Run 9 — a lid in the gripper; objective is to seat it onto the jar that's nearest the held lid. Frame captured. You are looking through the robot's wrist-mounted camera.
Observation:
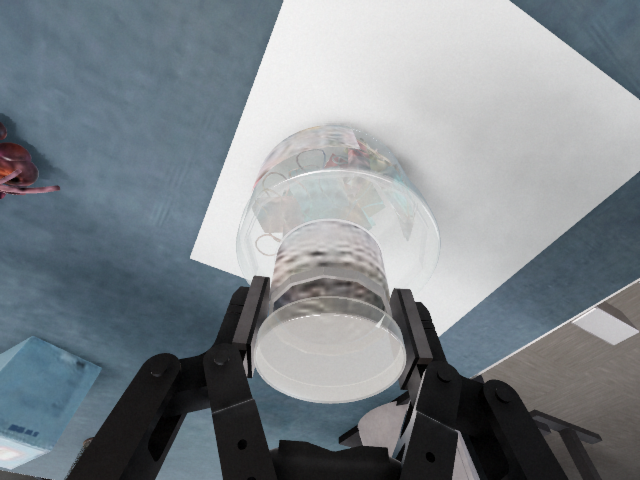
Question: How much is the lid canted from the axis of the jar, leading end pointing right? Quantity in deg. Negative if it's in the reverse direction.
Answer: 0

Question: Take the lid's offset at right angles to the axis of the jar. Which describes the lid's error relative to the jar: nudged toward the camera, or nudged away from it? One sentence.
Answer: It's nudged away from the camera.

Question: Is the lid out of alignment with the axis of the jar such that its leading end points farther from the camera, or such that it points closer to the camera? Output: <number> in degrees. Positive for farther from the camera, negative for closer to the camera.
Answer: 1

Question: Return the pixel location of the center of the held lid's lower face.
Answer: (329, 347)

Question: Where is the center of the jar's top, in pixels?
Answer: (329, 320)

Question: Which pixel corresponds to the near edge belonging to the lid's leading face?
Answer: (329, 296)

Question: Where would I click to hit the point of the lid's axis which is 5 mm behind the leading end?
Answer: (329, 358)

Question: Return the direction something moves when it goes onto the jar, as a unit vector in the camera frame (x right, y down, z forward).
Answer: [0.02, -0.61, 0.79]

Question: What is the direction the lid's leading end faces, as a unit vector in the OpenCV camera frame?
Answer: [0.02, -0.59, 0.81]

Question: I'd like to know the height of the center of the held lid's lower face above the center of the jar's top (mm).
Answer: 10.2 mm

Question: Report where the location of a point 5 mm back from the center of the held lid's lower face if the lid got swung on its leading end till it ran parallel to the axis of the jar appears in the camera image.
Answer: (329, 358)
